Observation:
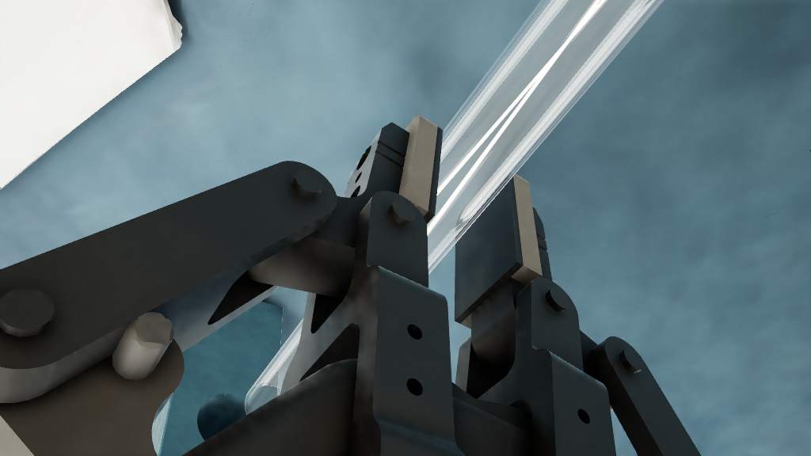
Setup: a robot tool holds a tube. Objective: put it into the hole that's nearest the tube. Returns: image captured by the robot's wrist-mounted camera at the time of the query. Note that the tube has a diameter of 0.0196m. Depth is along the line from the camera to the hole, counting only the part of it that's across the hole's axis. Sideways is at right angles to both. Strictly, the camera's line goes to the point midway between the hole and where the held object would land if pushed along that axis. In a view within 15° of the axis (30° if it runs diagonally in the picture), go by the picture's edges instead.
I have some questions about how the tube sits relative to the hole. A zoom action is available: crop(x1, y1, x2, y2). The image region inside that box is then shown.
crop(150, 246, 360, 456)
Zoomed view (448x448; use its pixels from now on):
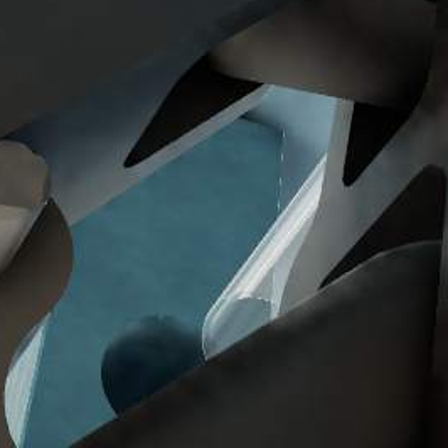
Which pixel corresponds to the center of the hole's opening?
[167, 376]
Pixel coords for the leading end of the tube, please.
[261, 348]
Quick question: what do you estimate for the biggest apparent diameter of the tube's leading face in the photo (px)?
129
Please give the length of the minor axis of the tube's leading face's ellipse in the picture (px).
103
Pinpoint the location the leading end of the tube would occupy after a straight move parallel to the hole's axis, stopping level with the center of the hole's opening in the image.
[236, 379]
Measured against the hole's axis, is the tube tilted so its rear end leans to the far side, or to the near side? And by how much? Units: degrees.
5 deg to the far side
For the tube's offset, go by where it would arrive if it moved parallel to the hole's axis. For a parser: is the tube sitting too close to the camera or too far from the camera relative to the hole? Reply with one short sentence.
It is too far from the camera.
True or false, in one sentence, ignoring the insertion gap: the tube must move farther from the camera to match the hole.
False, it must not move farther from the camera.
